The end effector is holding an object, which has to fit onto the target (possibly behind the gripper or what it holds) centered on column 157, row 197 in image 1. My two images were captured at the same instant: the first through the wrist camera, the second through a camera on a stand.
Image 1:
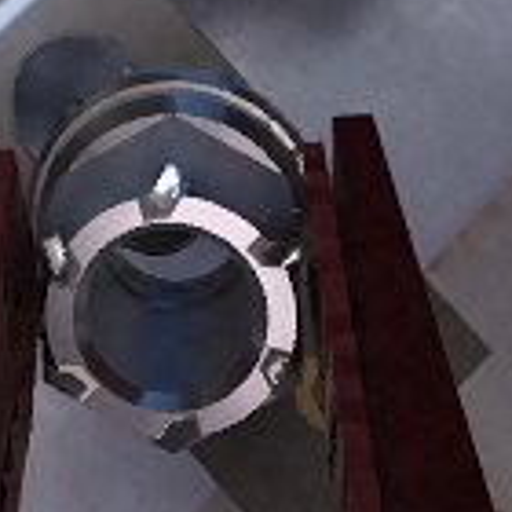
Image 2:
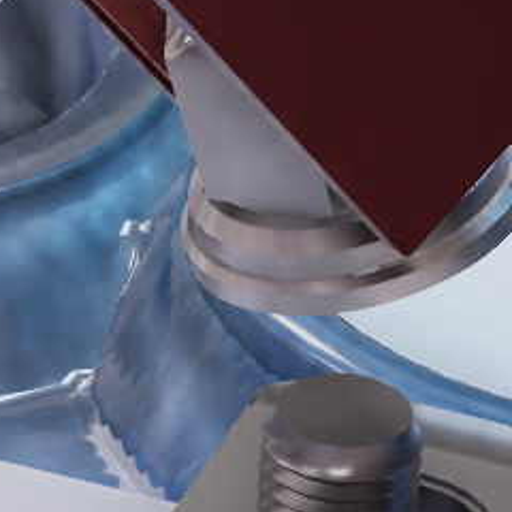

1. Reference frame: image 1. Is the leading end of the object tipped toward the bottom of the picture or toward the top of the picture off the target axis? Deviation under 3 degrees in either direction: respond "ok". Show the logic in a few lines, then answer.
Leading end at x=175, y=212
20 mm back along its center line: x=171, y=293
If it were straight, that would be at x=196, y=232
The difference has a component of 61.9 px toward the bottom of the picture
At about 11.32 px/mm, that's 61.9 / 11.32 = 5.5 mm
Its rear end leans asin(5.5 / 20) = 16° that way, so its leading end points toward the top of the picture
So: Up
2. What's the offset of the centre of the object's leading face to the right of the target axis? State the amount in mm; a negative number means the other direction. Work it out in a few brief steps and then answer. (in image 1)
Leading end at x=175, y=212, target at x=157, y=197
Gap along the axis ≈ 21.2 mm
Pushed straight on, it lands at x=158, y=195
Its miss has a component of 1.0 px right
Scale that way ≈ 8.02 px/mm
Offset = 1.0 / 8.02 = 0.1 mm
So: +0.1
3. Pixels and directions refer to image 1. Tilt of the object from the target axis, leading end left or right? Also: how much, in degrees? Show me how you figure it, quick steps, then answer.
Leading end at x=175, y=212
20 mm back along its center line: x=171, y=293
If it were straight, that would be at x=196, y=232
The difference has a component of 24.7 px left
At about 10.75 px/mm, that's 24.7 / 10.75 = 2.3 mm
Its rear end leans asin(2.3 / 20) = 7° that way, so its leading end points right
So: Right, 7 degrees
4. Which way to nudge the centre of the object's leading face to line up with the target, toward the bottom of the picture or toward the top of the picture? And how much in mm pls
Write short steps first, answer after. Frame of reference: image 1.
Leading end at x=175, y=212, target at x=157, y=197
Gap along the axis ≈ 21.2 mm
Pushed straight on, it lands at x=158, y=195
Its miss has a component of 1.0 px toward the top of the picture
Scale that way ≈ 8.36 px/mm
Offset = 1.0 / 8.36 = 0.1 mm
So: Down, 0.1 mm
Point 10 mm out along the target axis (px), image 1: x=165, y=204
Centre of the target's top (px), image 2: x=343, y=409
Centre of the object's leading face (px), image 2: x=360, y=211
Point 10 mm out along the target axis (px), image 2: x=350, y=317
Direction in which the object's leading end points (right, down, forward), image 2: [0.29, 0.83, 0.48]
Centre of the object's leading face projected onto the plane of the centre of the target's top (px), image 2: x=345, y=410
